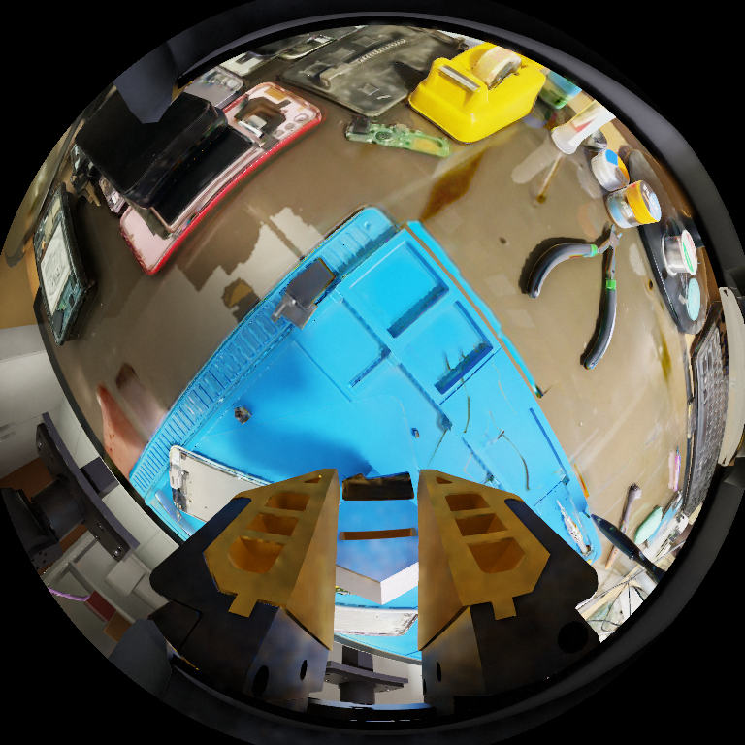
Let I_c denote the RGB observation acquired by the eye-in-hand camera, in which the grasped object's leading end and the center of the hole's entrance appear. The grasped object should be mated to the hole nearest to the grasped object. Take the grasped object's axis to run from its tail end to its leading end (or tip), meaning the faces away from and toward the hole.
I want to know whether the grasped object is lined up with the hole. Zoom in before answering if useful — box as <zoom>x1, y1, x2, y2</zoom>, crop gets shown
<zoom>310, 440, 460, 590</zoom>
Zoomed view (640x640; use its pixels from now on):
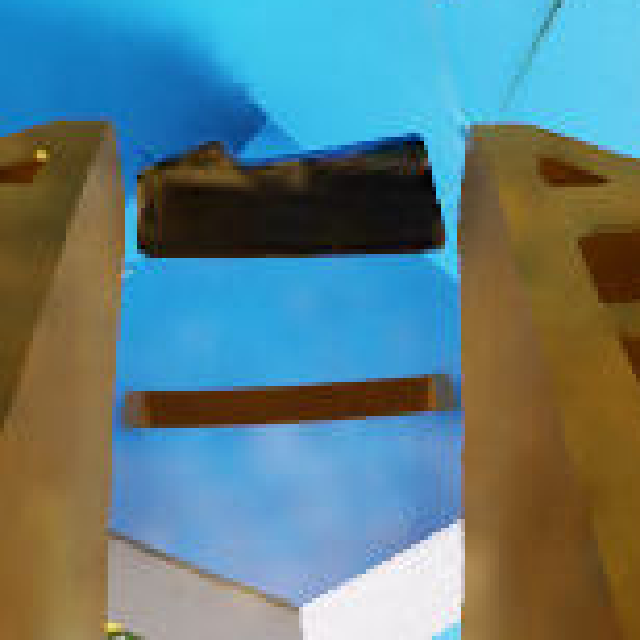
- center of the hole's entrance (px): [288, 404]
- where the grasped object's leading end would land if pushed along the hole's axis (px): [301, 438]

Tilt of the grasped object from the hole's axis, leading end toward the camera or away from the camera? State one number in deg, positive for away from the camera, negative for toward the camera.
-8

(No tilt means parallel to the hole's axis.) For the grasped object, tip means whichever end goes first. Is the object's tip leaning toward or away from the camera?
It's leaning toward the camera.
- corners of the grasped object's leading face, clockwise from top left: [143, 247], [441, 242], [444, 253], [140, 259]
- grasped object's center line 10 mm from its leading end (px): [289, 152]
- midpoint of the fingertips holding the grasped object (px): [292, 157]

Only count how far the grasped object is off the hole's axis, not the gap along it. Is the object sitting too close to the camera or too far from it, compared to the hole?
Too close

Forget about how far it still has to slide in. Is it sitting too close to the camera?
Yes

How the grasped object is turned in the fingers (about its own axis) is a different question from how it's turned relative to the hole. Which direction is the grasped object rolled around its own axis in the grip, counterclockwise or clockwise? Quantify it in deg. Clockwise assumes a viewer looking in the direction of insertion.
0°

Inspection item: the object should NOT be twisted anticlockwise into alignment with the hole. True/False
False
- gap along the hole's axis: 24.5 mm
